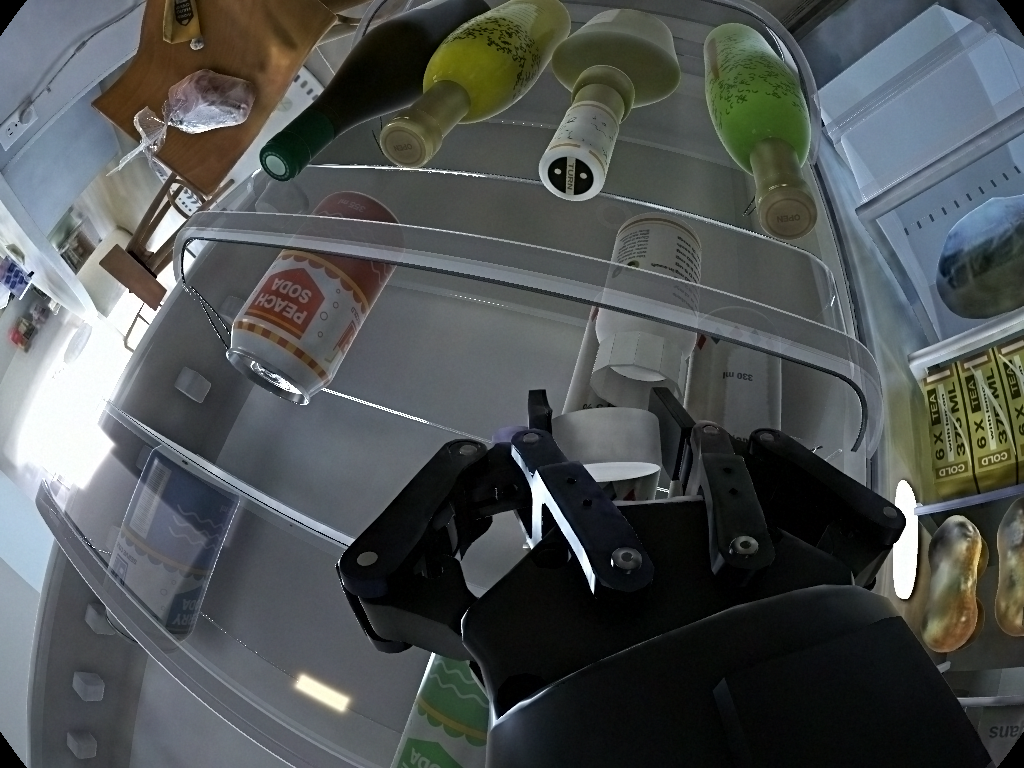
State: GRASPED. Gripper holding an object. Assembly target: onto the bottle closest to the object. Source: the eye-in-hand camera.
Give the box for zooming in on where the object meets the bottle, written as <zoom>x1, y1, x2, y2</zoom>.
<zoom>470, 280, 710, 520</zoom>
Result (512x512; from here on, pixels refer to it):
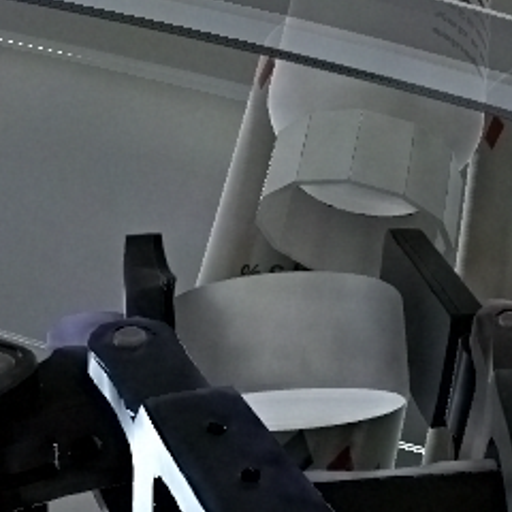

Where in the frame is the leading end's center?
(279, 310)

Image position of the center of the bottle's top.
(352, 236)

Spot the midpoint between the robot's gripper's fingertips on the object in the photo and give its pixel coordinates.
(269, 278)

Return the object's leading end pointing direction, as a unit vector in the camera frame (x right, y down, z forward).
[0.00, -0.93, 0.37]

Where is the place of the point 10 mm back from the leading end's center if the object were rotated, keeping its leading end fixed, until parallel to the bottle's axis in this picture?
(266, 361)

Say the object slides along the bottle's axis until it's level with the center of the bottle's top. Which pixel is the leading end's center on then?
(300, 225)

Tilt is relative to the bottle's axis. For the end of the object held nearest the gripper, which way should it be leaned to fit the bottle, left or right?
left

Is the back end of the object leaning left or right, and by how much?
Right, 17°

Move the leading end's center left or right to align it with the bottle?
right

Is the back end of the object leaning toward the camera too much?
No

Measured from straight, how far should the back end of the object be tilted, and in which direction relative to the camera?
6°, toward the camera

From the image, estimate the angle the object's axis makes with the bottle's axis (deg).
19
